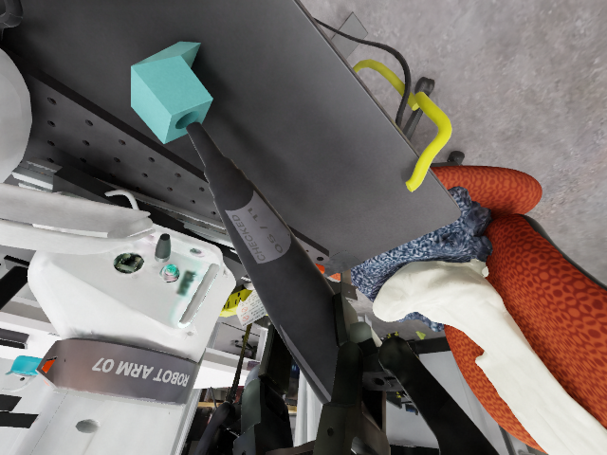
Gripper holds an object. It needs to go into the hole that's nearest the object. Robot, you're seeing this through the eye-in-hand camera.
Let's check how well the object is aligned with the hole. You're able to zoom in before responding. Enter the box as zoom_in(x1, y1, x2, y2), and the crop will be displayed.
zoom_in(150, 80, 250, 180)
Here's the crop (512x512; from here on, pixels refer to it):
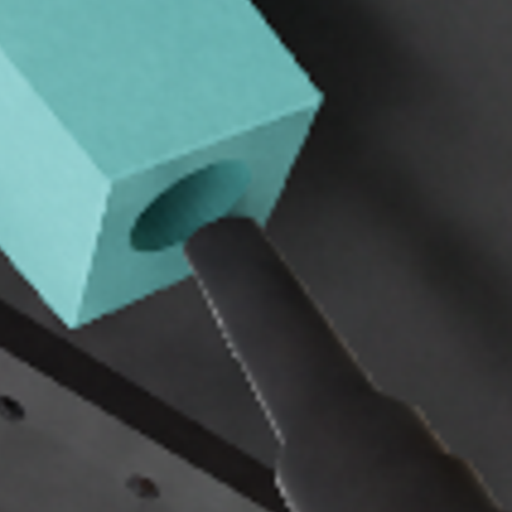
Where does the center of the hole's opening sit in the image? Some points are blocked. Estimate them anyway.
(191, 207)
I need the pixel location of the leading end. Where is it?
(222, 240)
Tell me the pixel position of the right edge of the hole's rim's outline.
(250, 166)
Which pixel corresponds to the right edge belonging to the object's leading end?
(259, 221)
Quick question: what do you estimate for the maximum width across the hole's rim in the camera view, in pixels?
143 px
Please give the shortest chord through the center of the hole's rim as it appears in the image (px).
55 px
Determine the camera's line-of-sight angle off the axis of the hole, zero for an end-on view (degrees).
71 deg
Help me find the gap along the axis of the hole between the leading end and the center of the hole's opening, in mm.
4.8 mm
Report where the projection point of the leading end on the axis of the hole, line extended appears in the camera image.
(218, 241)
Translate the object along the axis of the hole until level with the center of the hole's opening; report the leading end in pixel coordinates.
(195, 206)
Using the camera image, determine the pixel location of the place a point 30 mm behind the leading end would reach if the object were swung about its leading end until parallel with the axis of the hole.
(383, 441)
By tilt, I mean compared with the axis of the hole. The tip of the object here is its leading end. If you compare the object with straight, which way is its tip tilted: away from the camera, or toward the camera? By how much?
Away from the camera, 11 degrees
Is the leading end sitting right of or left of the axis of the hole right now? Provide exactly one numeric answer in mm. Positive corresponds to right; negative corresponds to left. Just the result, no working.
0.4
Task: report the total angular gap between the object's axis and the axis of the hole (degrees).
13 deg
